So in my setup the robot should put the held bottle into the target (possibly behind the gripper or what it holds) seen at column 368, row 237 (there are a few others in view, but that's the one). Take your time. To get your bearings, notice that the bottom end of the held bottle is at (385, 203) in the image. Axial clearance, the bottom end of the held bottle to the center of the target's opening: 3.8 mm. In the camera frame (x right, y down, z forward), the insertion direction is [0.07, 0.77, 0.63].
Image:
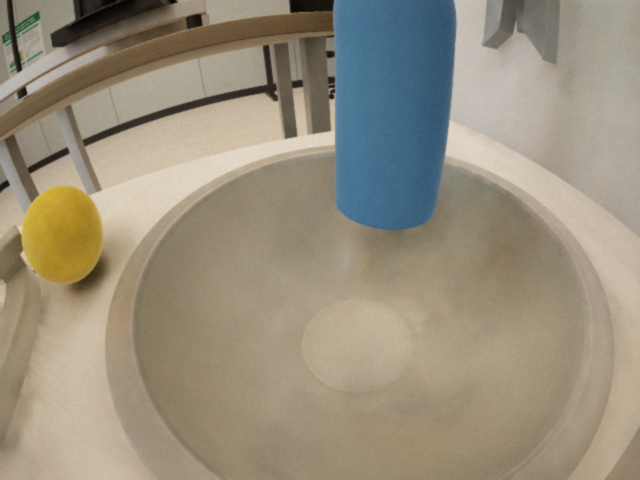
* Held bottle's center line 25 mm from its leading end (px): (391, 126)
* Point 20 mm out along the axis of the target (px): (370, 175)
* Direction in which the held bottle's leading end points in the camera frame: [0.03, 0.81, 0.59]
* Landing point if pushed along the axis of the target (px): (384, 213)
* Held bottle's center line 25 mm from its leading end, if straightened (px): (389, 127)

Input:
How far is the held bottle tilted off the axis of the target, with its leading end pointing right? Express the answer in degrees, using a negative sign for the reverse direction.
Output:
-2

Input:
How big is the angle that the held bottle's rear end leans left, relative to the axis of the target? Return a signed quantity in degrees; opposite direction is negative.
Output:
-2

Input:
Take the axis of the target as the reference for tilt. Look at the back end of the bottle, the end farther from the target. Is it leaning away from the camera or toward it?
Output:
Away

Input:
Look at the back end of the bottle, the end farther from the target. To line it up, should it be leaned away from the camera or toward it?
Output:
Toward it

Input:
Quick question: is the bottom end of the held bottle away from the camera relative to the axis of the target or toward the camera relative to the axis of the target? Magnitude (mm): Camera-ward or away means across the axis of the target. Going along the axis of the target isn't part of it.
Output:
13 mm away

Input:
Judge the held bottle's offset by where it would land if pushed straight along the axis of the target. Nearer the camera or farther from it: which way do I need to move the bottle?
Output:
Nearer the camera.
